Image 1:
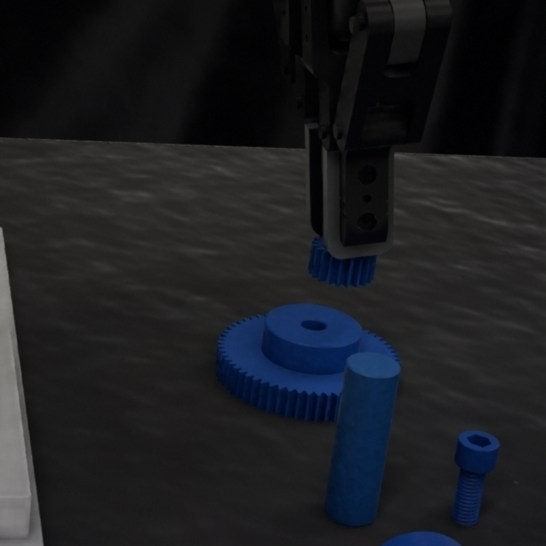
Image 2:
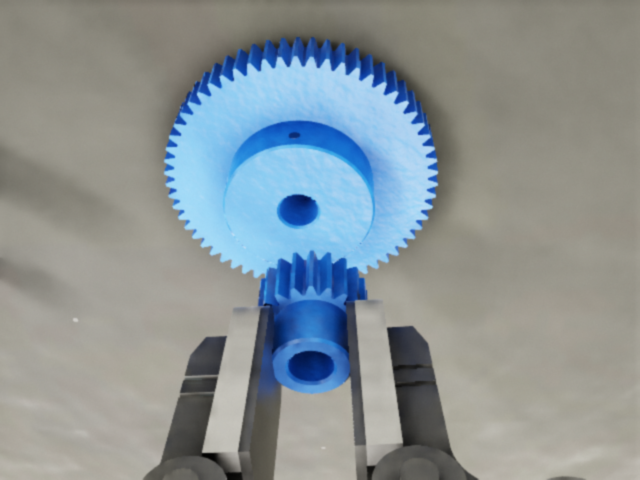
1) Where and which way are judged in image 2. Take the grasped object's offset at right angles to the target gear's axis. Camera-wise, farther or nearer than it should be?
Farther
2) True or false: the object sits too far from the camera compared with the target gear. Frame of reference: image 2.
True
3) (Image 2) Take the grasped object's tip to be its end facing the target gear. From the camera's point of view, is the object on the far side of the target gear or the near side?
The far side
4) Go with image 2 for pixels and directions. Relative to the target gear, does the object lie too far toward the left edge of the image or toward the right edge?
It lies too far toward the right edge.
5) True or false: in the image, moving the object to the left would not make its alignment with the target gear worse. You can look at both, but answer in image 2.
True
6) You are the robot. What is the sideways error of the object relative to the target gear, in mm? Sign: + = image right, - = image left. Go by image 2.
+4.1 mm
